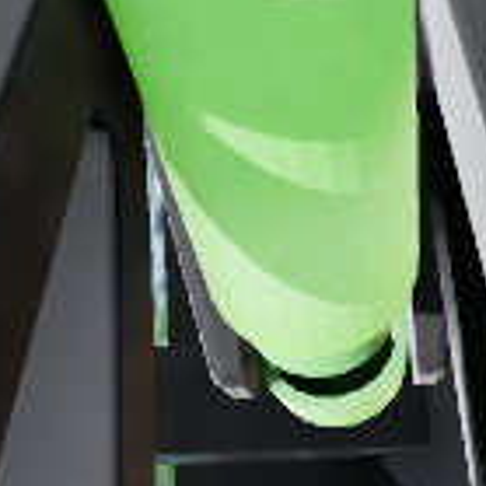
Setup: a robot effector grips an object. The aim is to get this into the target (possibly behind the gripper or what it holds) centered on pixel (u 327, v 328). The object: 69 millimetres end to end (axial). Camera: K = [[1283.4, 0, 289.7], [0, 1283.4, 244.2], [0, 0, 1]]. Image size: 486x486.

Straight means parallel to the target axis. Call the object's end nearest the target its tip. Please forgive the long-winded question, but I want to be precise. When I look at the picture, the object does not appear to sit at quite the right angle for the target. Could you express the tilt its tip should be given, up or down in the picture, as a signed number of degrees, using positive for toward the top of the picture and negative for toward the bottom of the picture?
+13.7°

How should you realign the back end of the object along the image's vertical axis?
Tilt it down

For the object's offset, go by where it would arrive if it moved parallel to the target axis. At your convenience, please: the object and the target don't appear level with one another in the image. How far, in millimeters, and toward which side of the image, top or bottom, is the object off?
Toward the bottom, 2 mm
